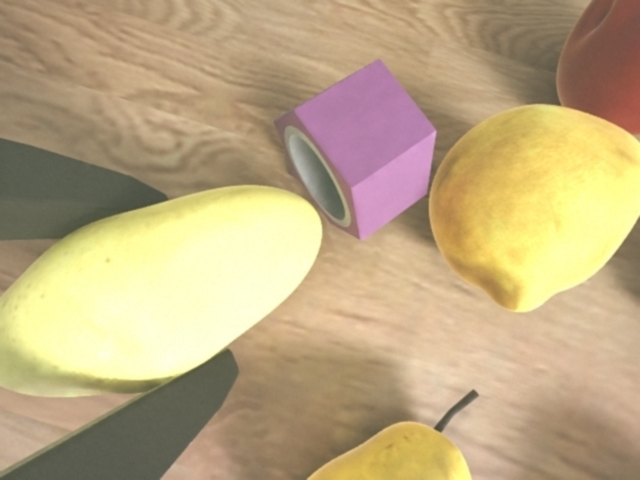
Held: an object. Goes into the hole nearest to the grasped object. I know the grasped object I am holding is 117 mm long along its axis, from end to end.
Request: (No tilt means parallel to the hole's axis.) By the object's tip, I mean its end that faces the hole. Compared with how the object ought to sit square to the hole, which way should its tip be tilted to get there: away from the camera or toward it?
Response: Away from the camera
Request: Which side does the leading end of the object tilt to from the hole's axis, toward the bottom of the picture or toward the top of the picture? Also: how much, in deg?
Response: down, 9°
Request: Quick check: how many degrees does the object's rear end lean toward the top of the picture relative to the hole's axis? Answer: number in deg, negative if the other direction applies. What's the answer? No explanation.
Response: 9
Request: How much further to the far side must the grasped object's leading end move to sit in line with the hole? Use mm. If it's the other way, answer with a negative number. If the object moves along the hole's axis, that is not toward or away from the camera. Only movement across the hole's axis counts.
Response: 6
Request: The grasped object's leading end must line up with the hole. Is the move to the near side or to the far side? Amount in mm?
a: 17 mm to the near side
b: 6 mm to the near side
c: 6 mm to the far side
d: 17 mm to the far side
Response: c
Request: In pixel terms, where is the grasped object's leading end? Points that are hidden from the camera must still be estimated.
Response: [318, 215]
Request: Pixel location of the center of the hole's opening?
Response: [316, 180]
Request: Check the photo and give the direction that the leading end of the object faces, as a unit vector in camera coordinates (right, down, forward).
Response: [0.90, -0.42, 0.04]
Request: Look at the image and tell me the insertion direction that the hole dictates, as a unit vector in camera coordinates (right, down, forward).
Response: [0.81, -0.57, 0.16]
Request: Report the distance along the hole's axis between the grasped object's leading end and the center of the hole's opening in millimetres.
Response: 8 mm
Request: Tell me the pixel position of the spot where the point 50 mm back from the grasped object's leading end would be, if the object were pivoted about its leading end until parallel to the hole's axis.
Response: [199, 297]
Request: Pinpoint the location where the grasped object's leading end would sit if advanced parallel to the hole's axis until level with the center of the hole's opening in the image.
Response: [336, 203]
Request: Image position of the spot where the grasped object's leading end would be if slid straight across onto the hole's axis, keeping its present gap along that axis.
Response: [298, 191]
